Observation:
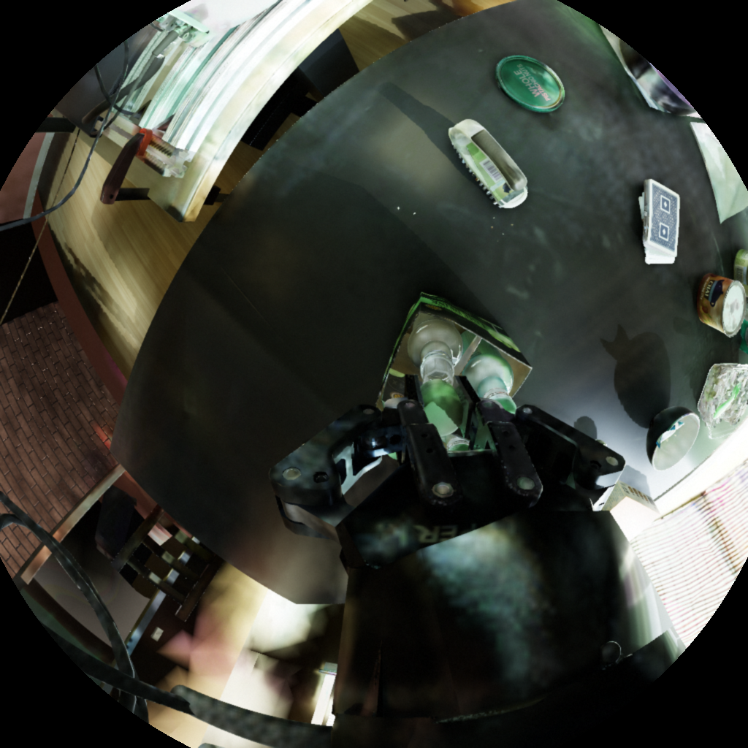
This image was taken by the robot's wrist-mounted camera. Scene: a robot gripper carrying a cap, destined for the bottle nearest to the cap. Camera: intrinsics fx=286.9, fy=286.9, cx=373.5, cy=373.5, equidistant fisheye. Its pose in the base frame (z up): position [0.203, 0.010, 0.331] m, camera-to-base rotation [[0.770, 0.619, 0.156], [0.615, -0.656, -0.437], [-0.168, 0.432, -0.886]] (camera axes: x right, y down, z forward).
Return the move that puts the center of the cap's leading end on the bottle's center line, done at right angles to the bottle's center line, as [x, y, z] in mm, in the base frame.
[1.0, 1.6, 0.0]
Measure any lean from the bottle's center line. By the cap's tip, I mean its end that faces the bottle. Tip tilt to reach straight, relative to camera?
3° toward the camera.
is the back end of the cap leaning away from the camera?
no
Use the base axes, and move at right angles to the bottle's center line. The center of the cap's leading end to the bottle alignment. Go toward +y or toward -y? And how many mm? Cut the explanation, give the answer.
+y, 1.6 mm
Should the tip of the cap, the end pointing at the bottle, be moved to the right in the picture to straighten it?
Yes
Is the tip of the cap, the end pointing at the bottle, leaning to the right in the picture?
No
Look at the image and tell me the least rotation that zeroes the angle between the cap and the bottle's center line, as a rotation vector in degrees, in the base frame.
[7, -3, 0]
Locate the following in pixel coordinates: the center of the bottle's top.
(438, 383)
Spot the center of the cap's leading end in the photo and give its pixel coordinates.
(435, 398)
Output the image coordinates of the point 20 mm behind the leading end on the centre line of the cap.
(441, 415)
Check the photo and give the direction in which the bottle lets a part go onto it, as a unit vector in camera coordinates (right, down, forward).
[0.17, -0.43, 0.89]
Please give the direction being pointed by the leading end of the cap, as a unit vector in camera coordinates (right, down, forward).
[0.05, -0.37, 0.93]
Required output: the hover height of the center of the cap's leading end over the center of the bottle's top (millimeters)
18.1 mm
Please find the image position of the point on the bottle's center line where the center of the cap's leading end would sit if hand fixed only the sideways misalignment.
(438, 397)
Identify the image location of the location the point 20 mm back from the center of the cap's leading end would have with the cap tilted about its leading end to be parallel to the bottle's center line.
(436, 417)
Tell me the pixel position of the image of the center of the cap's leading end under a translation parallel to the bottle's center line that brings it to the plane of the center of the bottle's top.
(435, 384)
